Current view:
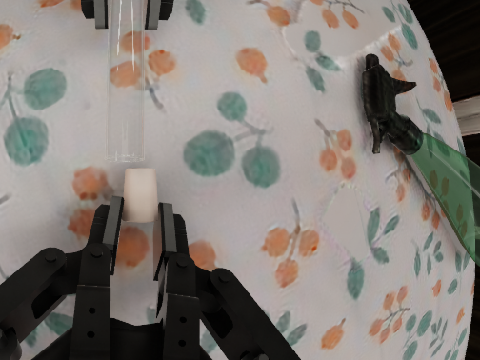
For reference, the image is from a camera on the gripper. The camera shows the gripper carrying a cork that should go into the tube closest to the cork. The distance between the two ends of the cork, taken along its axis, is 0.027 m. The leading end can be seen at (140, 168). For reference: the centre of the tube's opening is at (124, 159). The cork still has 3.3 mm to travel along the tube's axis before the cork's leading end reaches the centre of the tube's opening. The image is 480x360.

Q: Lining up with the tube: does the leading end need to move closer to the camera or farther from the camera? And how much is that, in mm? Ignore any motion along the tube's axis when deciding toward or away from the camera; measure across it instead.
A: Hard to tell from this view: somewhere between 24.0 mm closer and 8.0 mm closer. I'd look again from closer, or from another side.
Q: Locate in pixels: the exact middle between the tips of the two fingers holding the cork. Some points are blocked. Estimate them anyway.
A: (139, 220)
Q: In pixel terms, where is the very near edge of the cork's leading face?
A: (141, 167)
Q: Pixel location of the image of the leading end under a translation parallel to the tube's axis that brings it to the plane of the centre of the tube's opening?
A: (140, 162)
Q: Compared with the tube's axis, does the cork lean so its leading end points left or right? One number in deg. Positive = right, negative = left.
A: 0
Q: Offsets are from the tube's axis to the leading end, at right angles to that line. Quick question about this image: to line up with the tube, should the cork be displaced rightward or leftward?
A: It should be displaced leftward.
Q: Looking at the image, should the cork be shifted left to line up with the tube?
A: Yes
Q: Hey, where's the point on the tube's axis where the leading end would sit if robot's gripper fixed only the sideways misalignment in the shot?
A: (124, 166)
